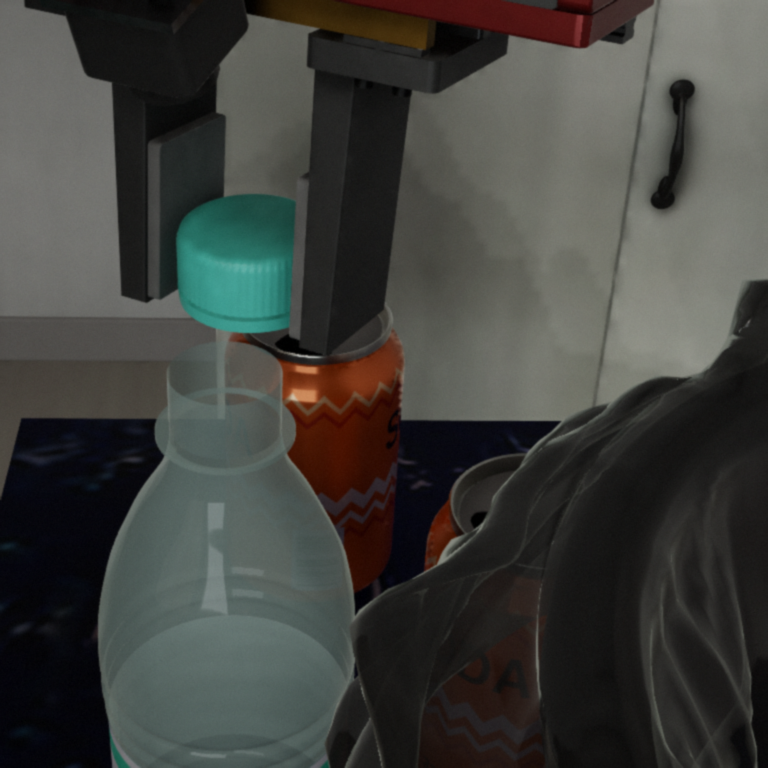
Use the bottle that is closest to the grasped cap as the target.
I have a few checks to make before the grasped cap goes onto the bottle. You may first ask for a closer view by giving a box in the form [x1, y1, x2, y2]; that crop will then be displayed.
[130, 140, 480, 490]
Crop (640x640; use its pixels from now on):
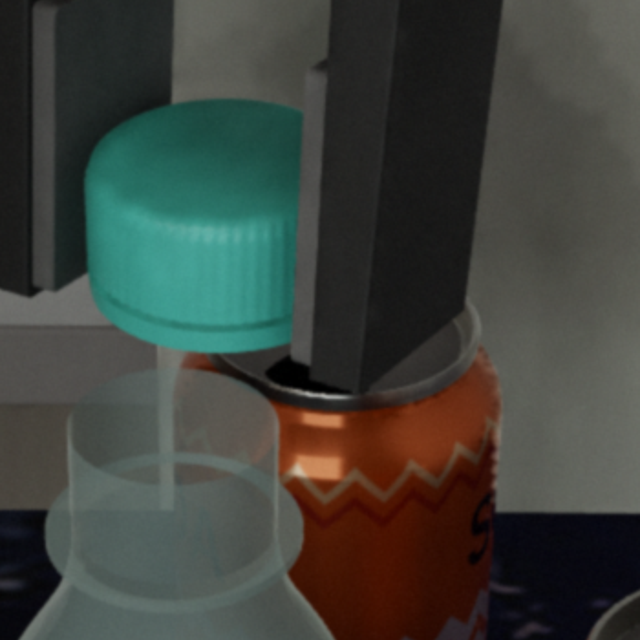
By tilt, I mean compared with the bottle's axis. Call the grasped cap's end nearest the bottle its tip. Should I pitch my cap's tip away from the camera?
No.
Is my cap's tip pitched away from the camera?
Yes.
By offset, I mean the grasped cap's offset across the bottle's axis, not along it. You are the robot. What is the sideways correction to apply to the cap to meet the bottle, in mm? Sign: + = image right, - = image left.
-7 mm
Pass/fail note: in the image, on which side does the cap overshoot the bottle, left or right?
Right
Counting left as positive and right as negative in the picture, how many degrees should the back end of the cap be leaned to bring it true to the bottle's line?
-2°
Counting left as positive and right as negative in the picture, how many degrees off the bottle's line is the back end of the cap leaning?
2°
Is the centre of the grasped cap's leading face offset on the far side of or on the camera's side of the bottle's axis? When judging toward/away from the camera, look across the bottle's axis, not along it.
Far side
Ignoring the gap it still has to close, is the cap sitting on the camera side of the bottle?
No
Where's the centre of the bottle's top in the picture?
(174, 521)
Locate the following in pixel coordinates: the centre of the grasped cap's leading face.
(226, 277)
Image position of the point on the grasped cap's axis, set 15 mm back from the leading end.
(221, 170)
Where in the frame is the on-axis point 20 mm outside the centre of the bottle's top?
(172, 387)
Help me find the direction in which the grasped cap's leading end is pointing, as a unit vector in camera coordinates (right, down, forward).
[-0.01, 0.81, 0.59]
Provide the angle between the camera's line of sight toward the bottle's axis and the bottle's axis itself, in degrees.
54°
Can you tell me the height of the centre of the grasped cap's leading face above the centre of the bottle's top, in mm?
28 mm
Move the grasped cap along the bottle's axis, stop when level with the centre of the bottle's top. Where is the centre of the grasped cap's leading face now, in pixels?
(226, 466)
